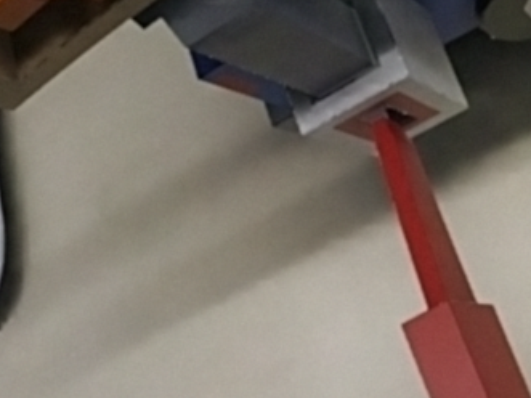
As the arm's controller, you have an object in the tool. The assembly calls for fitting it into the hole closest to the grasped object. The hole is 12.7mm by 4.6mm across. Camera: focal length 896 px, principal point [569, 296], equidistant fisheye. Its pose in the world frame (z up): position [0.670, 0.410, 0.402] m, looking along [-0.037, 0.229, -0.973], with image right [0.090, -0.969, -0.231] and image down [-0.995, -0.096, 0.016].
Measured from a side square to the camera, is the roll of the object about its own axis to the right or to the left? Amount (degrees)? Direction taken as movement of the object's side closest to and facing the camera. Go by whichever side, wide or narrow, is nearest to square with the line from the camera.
22° left
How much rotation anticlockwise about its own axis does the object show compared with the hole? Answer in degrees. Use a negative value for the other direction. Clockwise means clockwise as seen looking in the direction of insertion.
3
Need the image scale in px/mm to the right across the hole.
5.4
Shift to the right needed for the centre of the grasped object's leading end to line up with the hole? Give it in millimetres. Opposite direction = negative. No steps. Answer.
0.8
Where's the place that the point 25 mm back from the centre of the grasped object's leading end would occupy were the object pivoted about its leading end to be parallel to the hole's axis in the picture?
[434, 251]
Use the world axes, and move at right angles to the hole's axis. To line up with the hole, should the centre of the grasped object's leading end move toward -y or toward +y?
+y
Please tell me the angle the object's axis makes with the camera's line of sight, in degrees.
66
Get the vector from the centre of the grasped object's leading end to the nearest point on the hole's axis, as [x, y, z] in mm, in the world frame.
[-0.7, 1.2, -6.3]
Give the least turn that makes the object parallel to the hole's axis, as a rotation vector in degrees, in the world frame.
[2, -4, -2]
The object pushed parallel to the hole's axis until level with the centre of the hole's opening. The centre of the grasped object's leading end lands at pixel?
[380, 109]
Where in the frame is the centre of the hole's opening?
[389, 119]
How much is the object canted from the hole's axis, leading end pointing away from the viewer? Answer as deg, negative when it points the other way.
5
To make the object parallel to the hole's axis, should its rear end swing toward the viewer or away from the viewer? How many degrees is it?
5° away
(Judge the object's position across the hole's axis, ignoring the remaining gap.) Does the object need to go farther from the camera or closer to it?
Farther from the camera, by 6.4 mm.
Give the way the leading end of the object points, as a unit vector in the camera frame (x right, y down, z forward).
[-0.39, -0.91, 0.16]
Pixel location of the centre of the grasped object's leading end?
[385, 121]
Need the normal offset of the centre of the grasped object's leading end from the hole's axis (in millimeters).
6.5
